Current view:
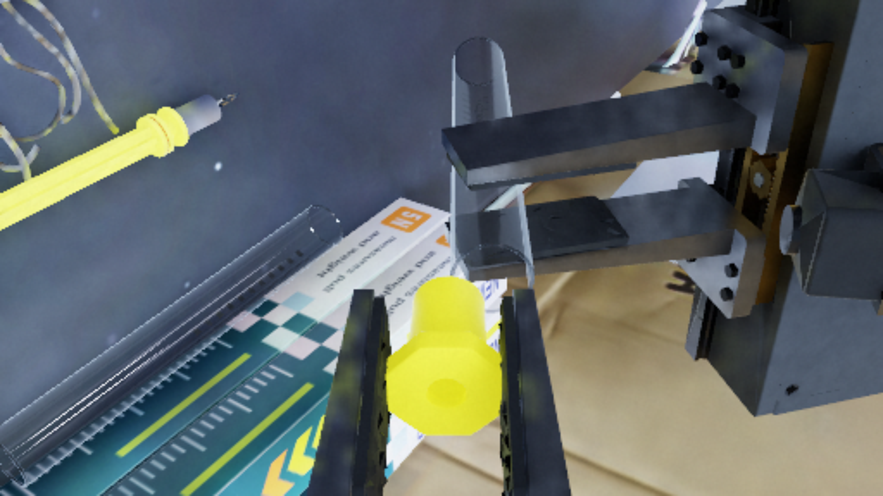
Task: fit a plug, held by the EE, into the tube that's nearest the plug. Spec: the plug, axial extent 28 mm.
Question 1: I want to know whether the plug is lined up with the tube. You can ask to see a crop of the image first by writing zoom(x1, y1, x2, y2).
zoom(310, 210, 570, 470)
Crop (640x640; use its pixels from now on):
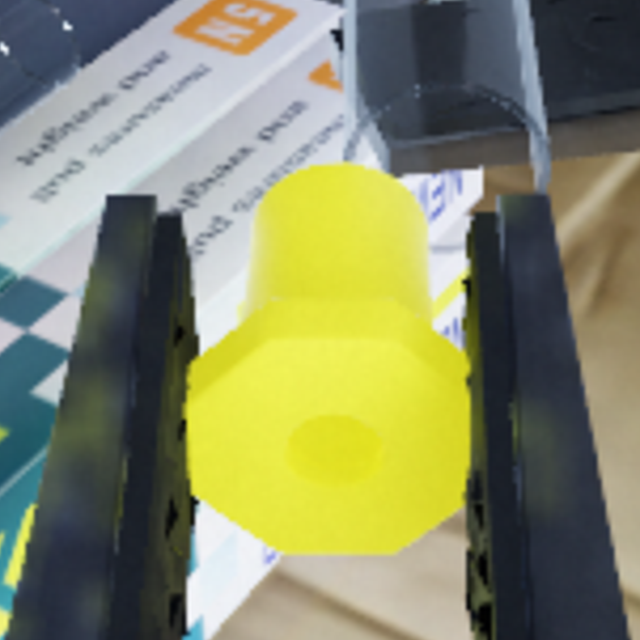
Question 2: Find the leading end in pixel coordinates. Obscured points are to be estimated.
(340, 231)
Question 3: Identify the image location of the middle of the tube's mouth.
(446, 171)
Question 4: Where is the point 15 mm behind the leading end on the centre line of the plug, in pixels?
(337, 340)
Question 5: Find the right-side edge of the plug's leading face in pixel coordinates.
(428, 230)
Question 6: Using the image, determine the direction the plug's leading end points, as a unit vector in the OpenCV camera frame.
[0.02, -0.55, 0.83]
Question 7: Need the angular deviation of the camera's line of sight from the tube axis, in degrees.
34.6
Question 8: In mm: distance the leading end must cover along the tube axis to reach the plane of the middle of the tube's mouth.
3.3 mm
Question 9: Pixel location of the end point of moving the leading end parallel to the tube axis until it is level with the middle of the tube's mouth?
(340, 210)
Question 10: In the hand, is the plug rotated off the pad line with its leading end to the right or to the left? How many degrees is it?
0.1 deg right
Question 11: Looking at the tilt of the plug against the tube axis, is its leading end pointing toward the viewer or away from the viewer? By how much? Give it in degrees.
1.3 deg toward
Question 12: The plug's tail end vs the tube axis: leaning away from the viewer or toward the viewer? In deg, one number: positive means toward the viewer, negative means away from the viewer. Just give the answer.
-1.3
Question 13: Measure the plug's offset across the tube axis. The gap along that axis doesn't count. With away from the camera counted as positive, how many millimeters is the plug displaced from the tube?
4.1 mm
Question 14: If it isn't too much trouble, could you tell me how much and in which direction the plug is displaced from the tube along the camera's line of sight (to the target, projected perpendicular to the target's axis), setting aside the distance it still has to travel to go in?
4.1 mm away from the camera
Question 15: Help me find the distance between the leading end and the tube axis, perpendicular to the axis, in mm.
10.6
